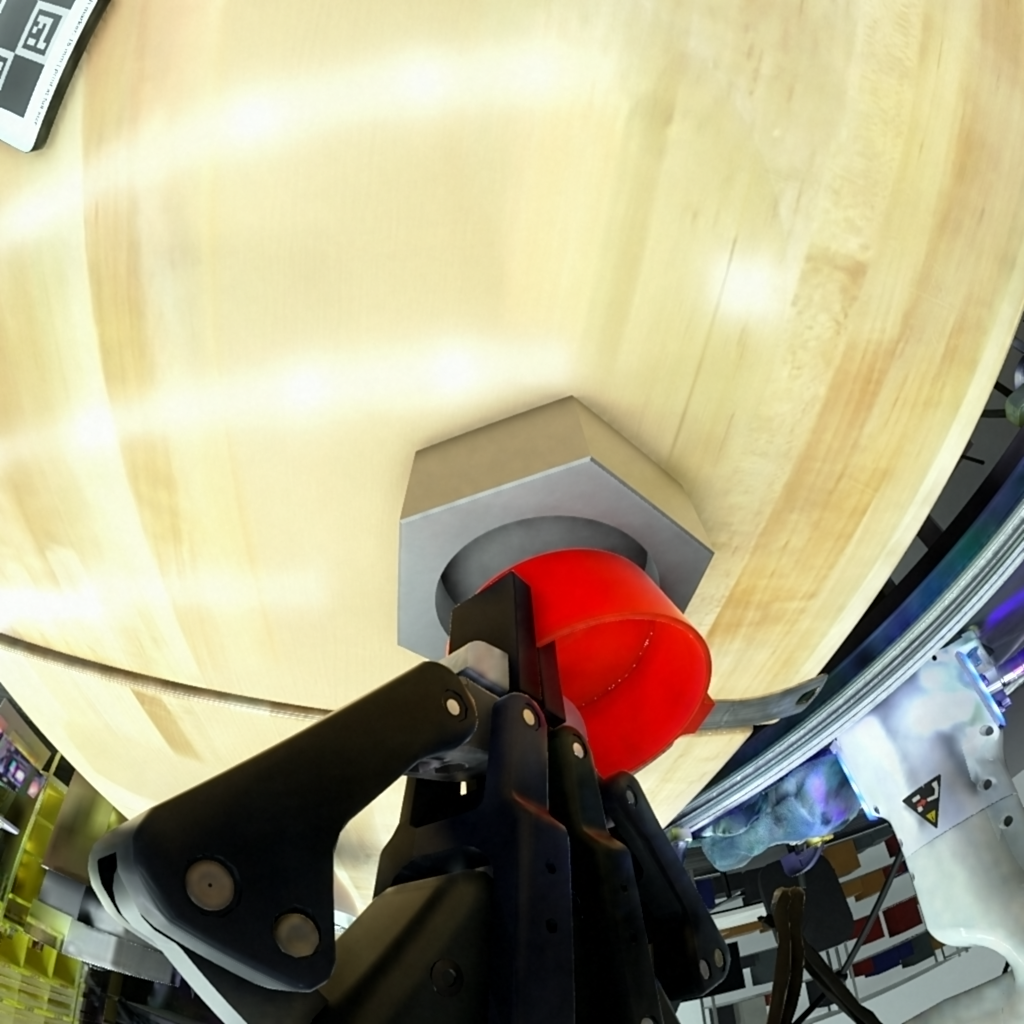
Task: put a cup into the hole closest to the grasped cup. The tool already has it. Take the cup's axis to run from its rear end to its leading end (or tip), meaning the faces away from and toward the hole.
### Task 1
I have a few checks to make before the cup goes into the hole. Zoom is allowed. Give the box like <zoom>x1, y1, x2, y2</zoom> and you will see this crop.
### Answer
<zoom>360, 440, 730, 810</zoom>
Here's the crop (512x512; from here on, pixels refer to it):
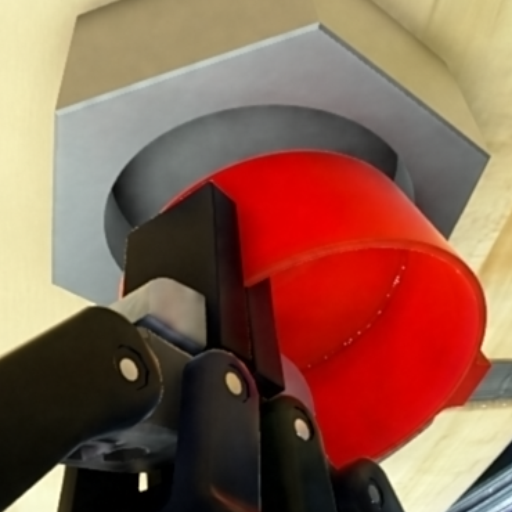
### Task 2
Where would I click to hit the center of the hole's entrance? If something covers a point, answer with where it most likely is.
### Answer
[260, 229]
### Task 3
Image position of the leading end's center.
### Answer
[271, 277]
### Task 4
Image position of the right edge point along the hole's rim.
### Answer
[414, 209]
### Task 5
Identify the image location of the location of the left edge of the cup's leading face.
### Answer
[123, 315]
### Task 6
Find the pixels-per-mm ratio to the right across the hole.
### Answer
4.3
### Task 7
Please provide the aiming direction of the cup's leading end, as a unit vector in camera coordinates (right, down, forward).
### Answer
[-0.24, -0.44, 0.86]
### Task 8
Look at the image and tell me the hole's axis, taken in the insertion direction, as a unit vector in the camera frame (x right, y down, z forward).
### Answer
[-0.03, -0.60, 0.80]
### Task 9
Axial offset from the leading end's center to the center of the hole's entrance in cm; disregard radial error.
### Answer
0.91 cm
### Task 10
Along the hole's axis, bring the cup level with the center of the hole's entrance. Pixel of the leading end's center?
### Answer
[267, 247]
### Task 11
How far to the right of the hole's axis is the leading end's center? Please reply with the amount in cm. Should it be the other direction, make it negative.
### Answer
+0.11
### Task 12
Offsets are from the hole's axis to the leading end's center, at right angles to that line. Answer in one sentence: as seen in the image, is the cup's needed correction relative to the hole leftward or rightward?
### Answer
Its needed correction is leftward.
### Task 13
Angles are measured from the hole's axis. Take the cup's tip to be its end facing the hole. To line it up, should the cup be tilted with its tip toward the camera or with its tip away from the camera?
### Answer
Tilt it 8° with its tip toward the camera.
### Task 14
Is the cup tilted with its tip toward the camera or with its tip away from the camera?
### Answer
It's tilted 8° with its tip away from the camera.
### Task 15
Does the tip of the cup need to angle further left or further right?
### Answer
Further right
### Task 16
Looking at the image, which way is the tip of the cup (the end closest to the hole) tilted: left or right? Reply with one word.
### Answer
left
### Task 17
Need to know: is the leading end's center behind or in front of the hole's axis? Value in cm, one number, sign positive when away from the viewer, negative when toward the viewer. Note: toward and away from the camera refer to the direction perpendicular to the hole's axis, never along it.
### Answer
+0.68
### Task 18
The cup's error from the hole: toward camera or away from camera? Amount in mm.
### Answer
Away from camera, 6.8 mm.
